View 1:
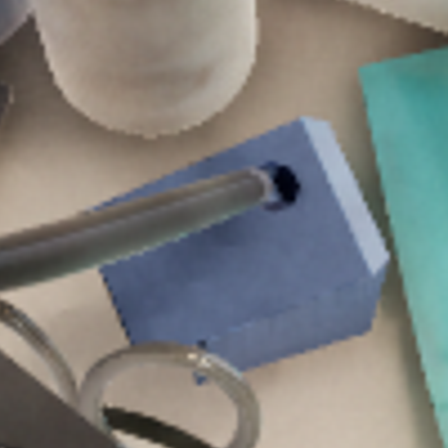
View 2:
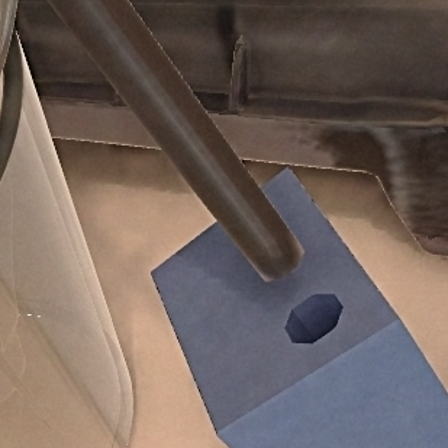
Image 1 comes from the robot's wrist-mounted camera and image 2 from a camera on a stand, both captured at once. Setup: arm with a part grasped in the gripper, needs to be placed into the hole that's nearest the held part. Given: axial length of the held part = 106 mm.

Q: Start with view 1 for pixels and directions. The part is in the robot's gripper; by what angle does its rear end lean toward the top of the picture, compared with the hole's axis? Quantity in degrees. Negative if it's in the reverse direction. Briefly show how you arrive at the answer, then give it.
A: Leading end at (251, 187)
50 mm back along its center line: (77, 235)
If it were straight, that would be at (172, 200)
The difference has a component of 37.1 px toward the bottom of the picture
At about 10.46 px/mm, that's 37.1 / 10.46 = 3.5 mm
Its rear end leans asin(3.5 / 50) = 4° that way, so its leading end points toward the top of the picture
So: -4
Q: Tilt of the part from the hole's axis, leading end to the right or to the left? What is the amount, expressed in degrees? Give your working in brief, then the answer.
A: Leading end at (251, 187)
50 mm back along its center line: (77, 235)
If it were straight, that would be at (172, 200)
The difference has a component of 97.2 px to the left
At about 10.14 px/mm, that's 97.2 / 10.14 = 9.6 mm
Its rear end leans asin(9.6 / 50) = 11° that way, so its leading end points to the right
So: 11° right
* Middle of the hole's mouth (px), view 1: (273, 187)
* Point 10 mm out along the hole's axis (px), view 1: (263, 189)
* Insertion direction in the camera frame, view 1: [0.32, 0.07, 0.95]
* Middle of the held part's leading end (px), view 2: (282, 263)
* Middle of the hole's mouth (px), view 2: (313, 318)
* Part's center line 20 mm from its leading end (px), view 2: (179, 116)
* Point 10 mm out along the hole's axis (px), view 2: (273, 266)
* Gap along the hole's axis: 8.2 mm
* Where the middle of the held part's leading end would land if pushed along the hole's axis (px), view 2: (314, 306)
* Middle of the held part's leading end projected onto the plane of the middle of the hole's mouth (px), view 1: (260, 185)
